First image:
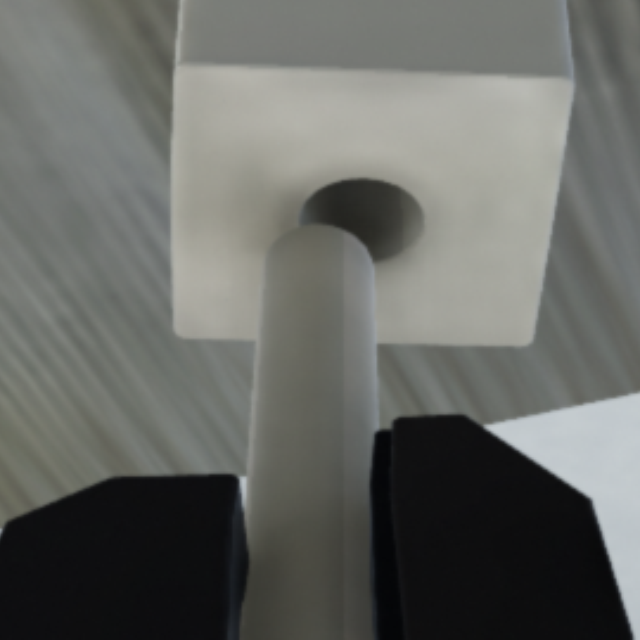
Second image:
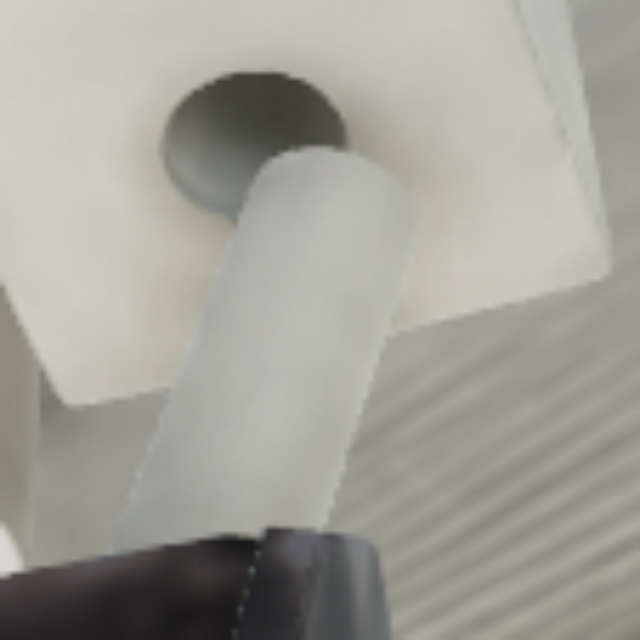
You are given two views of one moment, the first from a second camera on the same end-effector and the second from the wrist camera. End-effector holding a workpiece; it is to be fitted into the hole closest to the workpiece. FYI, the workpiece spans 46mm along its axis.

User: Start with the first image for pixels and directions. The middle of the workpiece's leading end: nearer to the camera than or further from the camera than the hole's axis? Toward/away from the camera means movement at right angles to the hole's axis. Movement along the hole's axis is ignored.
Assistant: further

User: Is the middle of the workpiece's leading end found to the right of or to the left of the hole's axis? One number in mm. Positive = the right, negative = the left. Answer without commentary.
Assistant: -3.4

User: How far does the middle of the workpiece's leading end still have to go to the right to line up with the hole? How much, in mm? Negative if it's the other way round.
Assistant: 3.4

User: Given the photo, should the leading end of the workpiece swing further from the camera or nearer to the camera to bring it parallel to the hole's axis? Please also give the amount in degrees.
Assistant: 18 degrees nearer

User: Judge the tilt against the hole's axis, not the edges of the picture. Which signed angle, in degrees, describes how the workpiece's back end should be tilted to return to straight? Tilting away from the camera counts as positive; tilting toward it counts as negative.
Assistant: +18°

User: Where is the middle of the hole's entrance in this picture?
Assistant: (361, 222)

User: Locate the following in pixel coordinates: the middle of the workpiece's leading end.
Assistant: (317, 270)

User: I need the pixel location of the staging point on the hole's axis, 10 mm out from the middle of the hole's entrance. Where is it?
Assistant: (364, 326)

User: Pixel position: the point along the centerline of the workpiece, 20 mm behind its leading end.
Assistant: (314, 426)

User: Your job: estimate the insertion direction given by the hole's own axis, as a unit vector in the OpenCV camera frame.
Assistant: [-0.02, -0.66, 0.75]

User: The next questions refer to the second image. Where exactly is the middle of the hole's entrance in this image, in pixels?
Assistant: (254, 148)

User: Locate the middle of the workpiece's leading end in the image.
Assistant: (337, 204)

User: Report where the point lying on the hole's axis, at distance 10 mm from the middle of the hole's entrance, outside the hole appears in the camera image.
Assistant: (259, 275)

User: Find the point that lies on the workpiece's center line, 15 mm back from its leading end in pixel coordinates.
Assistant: (257, 425)

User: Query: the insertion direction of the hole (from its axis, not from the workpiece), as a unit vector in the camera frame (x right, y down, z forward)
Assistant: [0.09, -0.56, 0.83]

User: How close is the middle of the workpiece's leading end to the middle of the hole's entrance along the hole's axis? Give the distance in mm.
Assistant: 2.1 mm

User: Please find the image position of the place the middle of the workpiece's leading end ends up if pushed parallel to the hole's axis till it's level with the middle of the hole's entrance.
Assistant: (335, 178)

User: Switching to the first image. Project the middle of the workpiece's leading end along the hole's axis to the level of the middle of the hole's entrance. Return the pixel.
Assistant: (317, 249)

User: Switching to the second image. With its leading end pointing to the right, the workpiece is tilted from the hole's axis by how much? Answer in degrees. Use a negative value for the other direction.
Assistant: 17

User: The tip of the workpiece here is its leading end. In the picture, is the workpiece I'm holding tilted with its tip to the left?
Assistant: No
